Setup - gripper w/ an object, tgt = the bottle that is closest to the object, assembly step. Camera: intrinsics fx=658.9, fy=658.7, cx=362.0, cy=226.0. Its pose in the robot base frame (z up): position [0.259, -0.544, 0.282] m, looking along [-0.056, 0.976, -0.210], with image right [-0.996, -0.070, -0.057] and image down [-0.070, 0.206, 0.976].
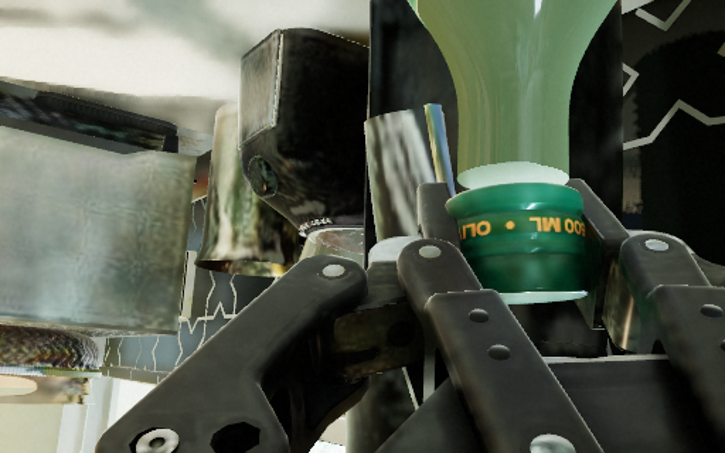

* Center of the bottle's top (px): [511, 179]
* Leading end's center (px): [511, 198]
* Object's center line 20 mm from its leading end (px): [517, 284]
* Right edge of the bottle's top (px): [569, 179]
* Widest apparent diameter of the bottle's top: 112 px
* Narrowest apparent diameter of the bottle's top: 31 px
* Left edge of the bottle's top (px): [456, 180]
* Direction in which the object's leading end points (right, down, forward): [-0.02, -0.98, 0.20]
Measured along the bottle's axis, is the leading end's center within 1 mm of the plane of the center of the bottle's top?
No
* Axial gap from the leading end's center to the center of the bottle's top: 0.0044 m
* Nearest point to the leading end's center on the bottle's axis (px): [511, 198]
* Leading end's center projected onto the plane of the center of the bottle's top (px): [511, 180]
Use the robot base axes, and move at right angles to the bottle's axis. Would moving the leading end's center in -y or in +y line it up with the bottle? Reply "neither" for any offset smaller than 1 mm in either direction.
neither
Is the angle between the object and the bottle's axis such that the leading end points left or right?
Left
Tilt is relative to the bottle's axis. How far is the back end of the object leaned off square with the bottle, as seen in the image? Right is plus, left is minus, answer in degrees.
4°
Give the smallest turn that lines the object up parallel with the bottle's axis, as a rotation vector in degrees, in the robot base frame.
[0, 5, 0]
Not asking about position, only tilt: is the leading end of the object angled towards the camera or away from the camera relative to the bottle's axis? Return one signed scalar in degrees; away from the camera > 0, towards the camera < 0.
-2
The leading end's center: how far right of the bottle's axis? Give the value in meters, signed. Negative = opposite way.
-0.0001
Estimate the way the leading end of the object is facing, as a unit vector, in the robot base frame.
[0.08, 0.00, -1.00]
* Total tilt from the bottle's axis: 5°
